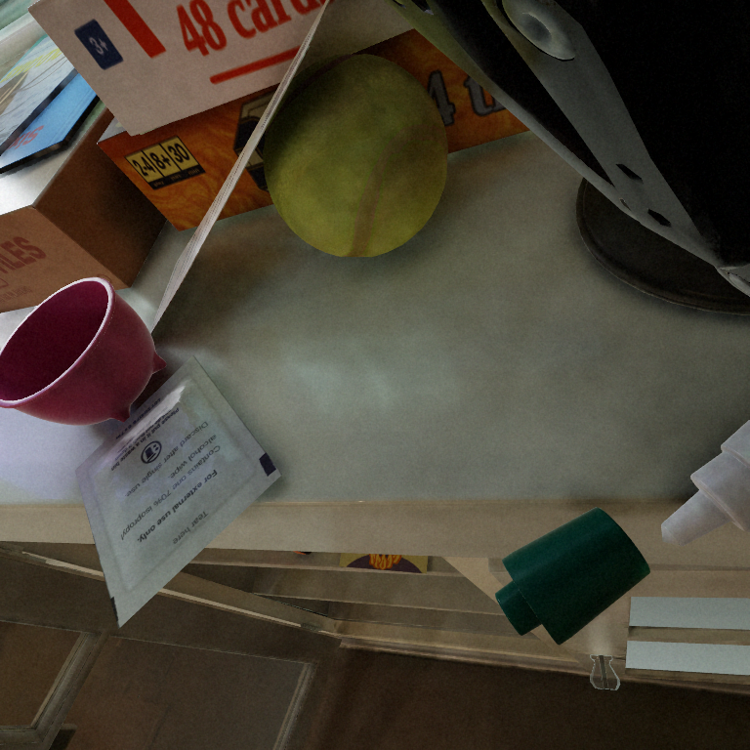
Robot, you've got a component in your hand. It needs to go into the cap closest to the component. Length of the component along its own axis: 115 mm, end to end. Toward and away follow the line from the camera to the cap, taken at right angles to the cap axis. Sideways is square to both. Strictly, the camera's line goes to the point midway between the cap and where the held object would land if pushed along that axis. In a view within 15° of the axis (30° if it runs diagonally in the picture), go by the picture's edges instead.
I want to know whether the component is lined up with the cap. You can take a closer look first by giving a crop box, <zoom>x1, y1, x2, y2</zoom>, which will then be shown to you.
<zoom>550, 440, 750, 640</zoom>
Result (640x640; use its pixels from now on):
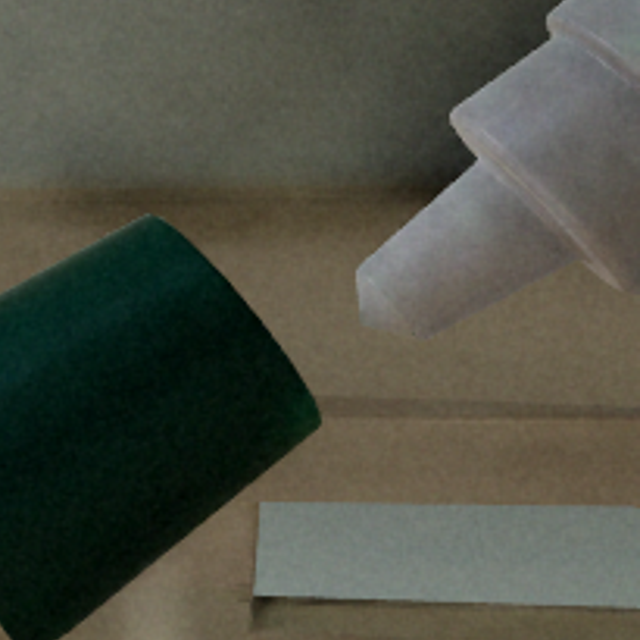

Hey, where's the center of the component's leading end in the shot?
[360, 324]

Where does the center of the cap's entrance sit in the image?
[232, 315]

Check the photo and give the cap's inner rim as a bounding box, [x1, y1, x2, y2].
[159, 224, 311, 409]

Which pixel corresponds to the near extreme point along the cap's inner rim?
[245, 303]

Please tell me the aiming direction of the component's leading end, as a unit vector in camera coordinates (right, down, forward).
[-0.72, 0.66, 0.22]

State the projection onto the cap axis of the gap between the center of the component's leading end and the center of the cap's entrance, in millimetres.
5 mm

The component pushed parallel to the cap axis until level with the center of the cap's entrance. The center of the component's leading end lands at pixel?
[288, 372]

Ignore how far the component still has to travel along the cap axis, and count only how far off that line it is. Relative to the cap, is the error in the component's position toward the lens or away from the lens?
Toward the lens

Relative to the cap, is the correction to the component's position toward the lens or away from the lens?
Away from the lens

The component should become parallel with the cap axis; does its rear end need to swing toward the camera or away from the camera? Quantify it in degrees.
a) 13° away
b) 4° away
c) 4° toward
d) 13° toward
a

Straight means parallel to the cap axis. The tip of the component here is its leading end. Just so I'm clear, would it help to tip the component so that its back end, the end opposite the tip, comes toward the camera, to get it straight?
No
